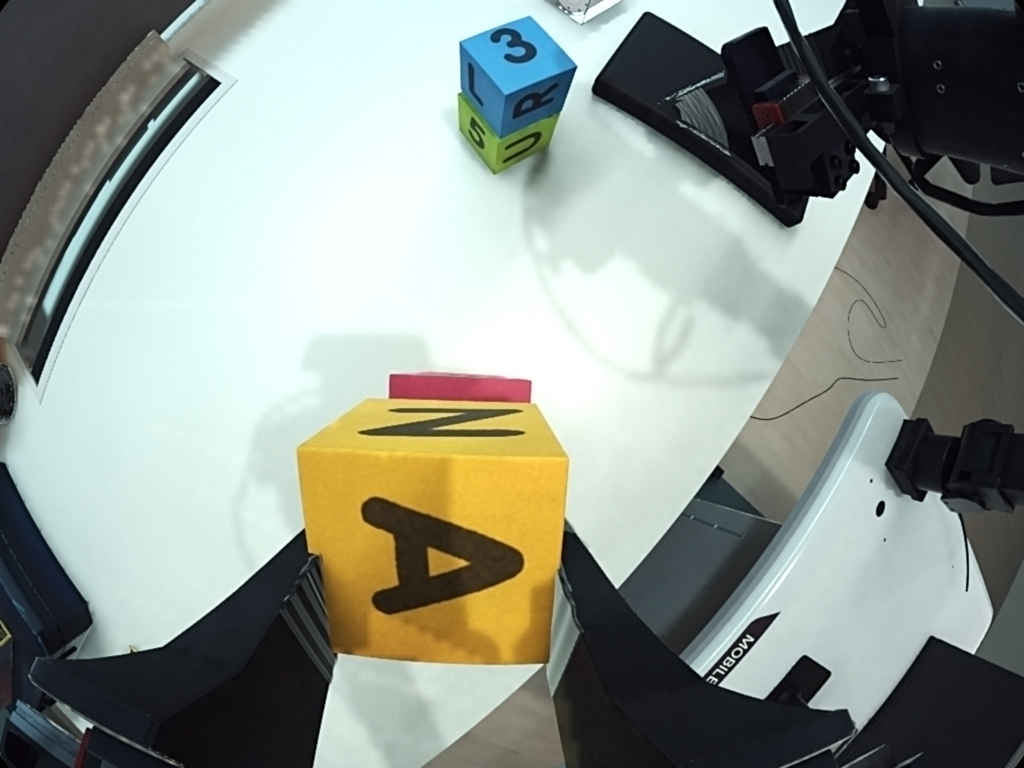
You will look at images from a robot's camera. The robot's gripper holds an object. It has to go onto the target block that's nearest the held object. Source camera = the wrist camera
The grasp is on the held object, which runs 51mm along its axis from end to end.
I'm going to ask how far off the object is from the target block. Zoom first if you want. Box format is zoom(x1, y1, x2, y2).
zoom(290, 330, 610, 650)
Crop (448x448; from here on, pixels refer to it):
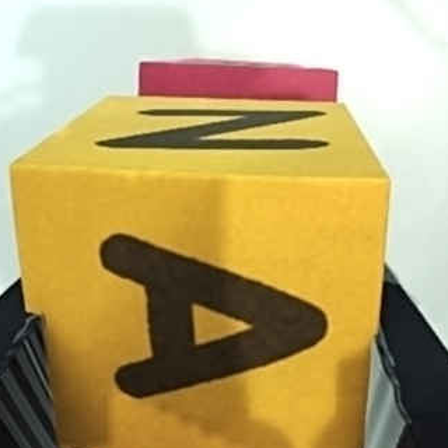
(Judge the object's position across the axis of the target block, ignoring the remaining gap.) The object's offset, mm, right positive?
-1.4 mm
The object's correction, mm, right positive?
1.4 mm
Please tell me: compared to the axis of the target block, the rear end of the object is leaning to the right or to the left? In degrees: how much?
Left, 1°
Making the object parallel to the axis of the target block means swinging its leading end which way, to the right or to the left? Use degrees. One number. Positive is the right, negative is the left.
-1
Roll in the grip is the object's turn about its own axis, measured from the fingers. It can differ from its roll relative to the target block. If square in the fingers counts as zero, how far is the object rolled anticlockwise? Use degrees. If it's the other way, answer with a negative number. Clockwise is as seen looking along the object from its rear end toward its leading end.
0
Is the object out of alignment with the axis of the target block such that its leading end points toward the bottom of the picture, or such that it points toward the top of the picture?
Up
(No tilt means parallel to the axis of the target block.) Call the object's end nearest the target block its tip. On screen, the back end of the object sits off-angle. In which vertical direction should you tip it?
Up
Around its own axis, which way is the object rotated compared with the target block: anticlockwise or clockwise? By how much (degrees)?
Anticlockwise, 1°
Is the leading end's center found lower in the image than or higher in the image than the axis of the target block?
Lower
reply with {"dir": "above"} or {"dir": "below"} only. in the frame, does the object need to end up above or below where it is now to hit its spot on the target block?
{"dir": "above"}
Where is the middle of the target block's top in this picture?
(234, 166)
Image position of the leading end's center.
(224, 212)
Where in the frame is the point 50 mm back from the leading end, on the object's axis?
(197, 341)
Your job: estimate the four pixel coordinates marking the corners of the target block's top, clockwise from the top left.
(137, 60), (339, 69), (330, 263), (136, 256)
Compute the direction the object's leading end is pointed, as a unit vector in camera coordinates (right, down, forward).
[-0.06, -0.14, 0.99]
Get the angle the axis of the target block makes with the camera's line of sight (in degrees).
10°
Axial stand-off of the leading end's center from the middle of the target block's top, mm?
Unclear from nearly end-on: probably 14 to 30 mm. A look from the side would settle it.
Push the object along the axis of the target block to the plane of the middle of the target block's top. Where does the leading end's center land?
(229, 187)
